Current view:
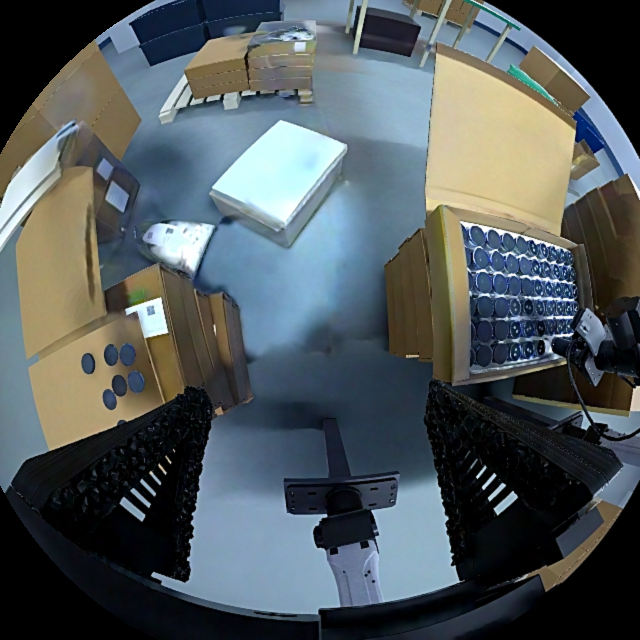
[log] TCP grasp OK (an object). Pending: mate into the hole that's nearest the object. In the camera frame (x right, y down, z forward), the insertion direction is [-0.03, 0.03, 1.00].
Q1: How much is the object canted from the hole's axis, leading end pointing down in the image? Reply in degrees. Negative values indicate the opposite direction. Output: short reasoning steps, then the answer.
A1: Leading end at (556, 345)
50 mm back along its center line: (572, 351)
If it were straight, that would be at (573, 346)
The difference has a component of 5.2 px down in the image
At about 0.48 px/mm, that's 5.2 / 0.48 = 10.8 mm
Its tail end leans asin(10.8 / 50) = 12° that way, so its leading end points up in the image
So: -12
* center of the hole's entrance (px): (545, 346)
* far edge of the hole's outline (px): (549, 346)
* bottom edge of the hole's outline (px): (544, 355)
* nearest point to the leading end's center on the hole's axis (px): (554, 347)
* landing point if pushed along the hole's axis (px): (548, 344)
